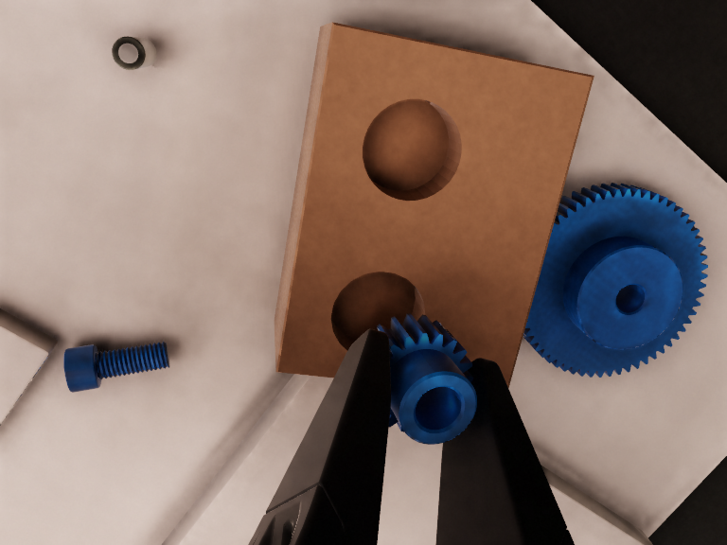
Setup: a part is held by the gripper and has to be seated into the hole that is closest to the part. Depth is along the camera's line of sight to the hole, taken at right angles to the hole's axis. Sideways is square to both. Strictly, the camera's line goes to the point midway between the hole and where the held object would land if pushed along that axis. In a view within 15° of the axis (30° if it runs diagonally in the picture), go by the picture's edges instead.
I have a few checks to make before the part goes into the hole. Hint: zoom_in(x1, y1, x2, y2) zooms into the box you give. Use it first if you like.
zoom_in(220, 170, 500, 450)
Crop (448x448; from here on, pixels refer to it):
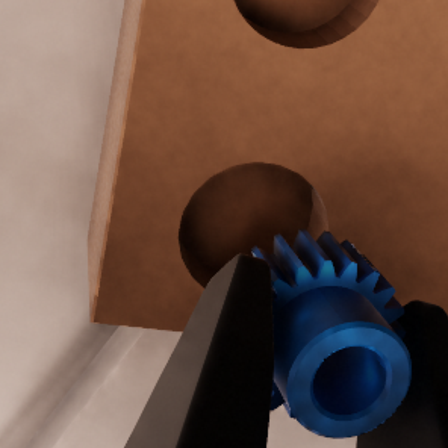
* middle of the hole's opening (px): (254, 234)
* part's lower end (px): (298, 305)
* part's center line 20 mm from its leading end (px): (349, 380)
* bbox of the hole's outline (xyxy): [178, 162, 328, 303]
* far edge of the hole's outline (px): (281, 296)
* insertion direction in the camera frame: [-0.14, -0.31, 0.94]
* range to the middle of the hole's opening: 17.5 cm
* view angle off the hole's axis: 24 degrees
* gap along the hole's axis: 31.8 mm
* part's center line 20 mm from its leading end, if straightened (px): (332, 381)
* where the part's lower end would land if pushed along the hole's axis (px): (259, 219)

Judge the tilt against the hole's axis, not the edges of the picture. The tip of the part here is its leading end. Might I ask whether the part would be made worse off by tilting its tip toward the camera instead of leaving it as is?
Yes
